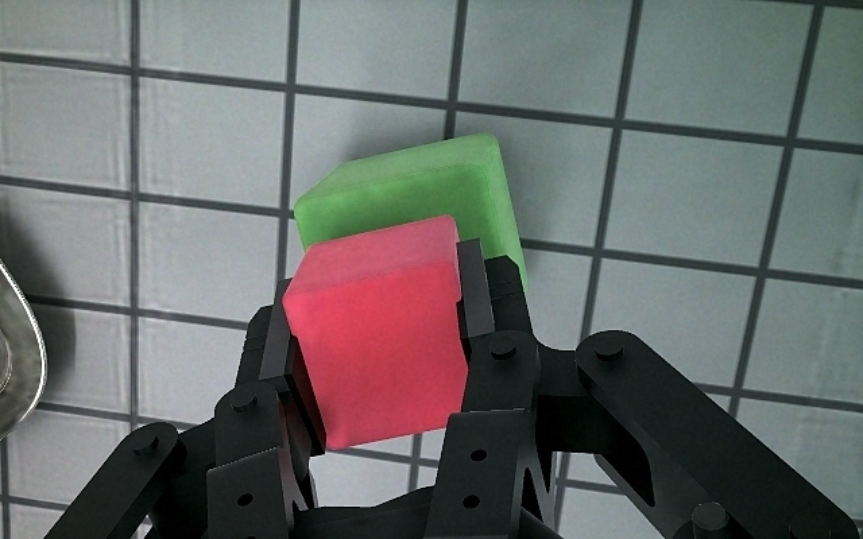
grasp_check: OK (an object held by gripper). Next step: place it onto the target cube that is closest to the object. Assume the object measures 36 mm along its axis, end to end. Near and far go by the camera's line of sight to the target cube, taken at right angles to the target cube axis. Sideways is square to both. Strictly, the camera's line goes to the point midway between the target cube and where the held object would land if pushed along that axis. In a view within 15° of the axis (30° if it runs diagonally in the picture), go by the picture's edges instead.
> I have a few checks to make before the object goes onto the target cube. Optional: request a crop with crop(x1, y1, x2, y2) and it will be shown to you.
crop(260, 80, 680, 500)
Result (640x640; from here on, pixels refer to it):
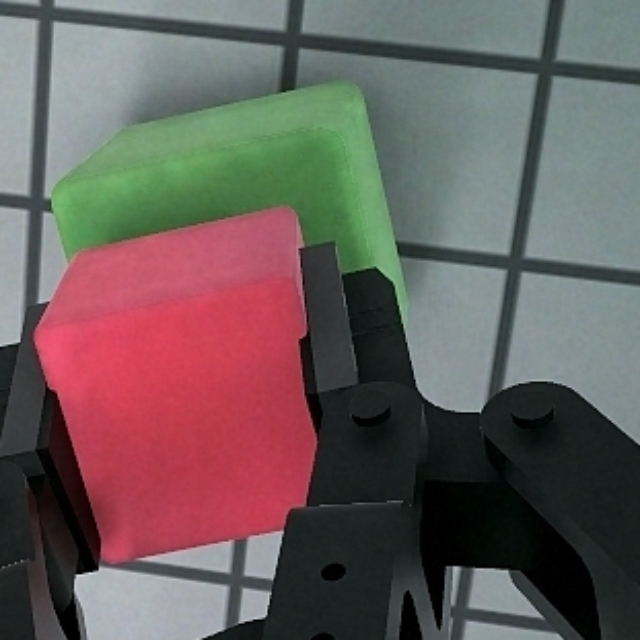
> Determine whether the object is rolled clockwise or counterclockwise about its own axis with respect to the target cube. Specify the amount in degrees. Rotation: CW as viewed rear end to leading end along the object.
0 degrees
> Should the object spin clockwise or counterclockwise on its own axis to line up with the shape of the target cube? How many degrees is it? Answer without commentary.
0 degrees
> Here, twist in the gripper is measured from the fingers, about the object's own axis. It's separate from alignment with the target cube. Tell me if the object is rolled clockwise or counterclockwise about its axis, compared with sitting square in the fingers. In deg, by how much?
0 degrees
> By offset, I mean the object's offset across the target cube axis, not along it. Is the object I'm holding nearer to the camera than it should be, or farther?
It's farther than it should be.
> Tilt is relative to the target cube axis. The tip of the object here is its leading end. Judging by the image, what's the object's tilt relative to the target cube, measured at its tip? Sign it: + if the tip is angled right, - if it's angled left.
-6°
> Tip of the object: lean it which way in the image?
Right
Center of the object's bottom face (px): (209, 333)
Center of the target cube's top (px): (223, 298)
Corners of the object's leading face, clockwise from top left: (71, 250), (294, 201), (344, 413), (131, 457)
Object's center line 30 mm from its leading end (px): (196, 409)
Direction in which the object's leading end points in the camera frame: [0.03, -0.32, 0.95]
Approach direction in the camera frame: [0.12, -0.29, 0.95]
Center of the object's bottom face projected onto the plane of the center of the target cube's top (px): (219, 313)
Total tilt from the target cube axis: 6 degrees
